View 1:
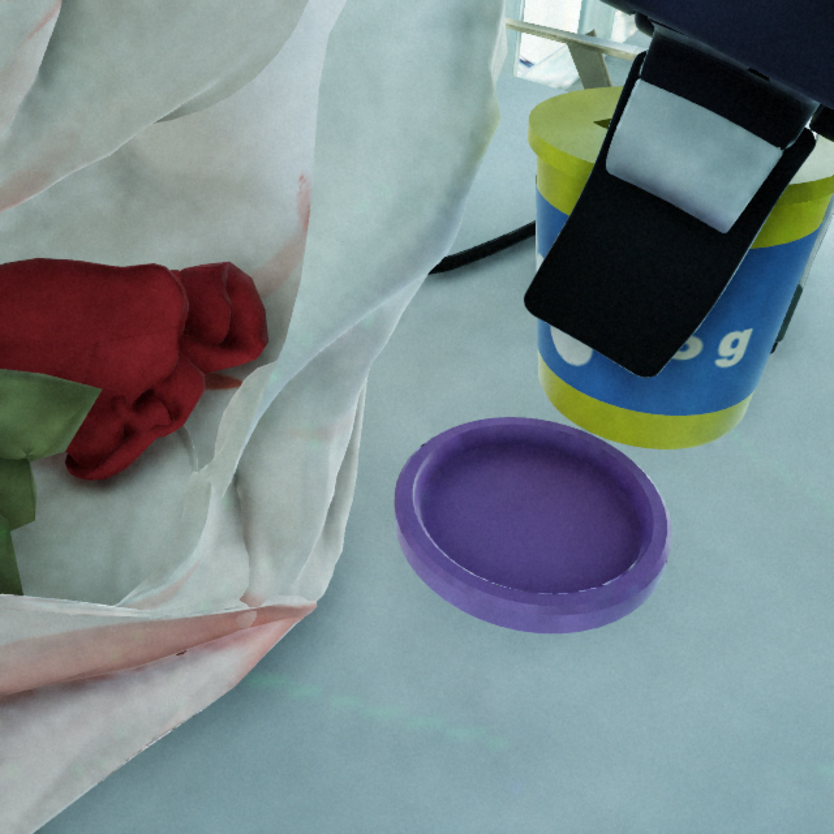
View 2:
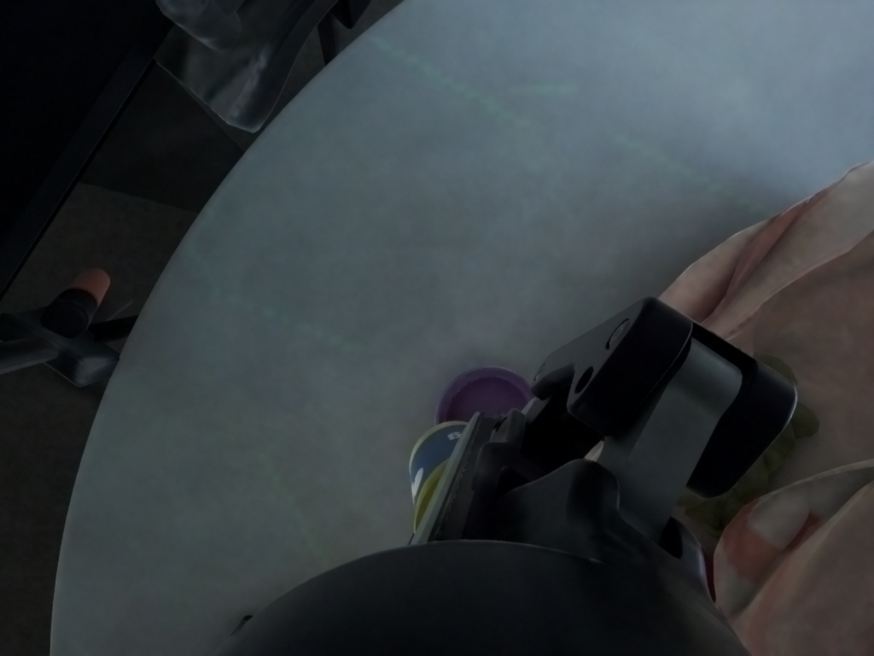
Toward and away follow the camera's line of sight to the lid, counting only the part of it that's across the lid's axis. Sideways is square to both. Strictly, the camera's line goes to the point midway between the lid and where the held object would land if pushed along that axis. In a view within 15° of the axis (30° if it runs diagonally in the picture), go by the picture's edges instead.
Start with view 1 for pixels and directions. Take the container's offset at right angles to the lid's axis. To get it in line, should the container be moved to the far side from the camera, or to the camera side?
To the camera side, 18.6 mm.

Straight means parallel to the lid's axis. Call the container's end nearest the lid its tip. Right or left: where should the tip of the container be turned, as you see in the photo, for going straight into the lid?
left

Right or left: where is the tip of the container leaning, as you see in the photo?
right

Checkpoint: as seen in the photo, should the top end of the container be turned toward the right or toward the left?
right

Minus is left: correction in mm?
-14.4 mm
